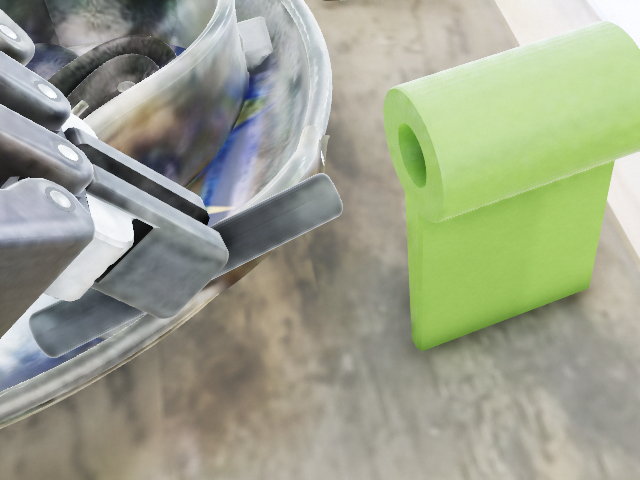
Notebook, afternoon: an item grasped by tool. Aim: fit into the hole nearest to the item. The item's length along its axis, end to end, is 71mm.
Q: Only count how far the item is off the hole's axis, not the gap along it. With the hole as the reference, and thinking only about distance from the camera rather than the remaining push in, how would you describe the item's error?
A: Further from the camera than the target

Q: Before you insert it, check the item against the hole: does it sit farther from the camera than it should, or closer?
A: Farther

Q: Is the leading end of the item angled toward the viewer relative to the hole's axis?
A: Yes

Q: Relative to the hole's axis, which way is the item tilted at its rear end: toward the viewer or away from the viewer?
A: Away

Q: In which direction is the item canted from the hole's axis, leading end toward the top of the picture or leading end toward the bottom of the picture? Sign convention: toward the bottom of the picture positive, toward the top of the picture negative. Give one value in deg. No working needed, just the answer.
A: -8

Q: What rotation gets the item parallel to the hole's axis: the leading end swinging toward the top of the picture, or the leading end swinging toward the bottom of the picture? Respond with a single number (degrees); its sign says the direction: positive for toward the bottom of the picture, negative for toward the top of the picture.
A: 8

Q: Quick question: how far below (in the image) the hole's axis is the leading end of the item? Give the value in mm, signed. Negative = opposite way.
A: 2.0

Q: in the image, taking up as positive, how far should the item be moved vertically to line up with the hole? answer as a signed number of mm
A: +2.0 mm

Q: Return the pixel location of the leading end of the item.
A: (335, 191)

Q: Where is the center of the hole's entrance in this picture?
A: (412, 155)

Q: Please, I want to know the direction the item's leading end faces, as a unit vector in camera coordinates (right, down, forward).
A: [0.89, -0.45, 0.08]

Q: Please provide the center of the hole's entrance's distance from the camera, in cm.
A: 22.9 cm

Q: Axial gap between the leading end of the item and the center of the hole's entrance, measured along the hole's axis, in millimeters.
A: 18.6 mm

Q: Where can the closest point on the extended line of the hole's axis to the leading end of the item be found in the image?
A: (334, 181)

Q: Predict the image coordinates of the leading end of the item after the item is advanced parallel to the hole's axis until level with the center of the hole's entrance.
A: (412, 165)
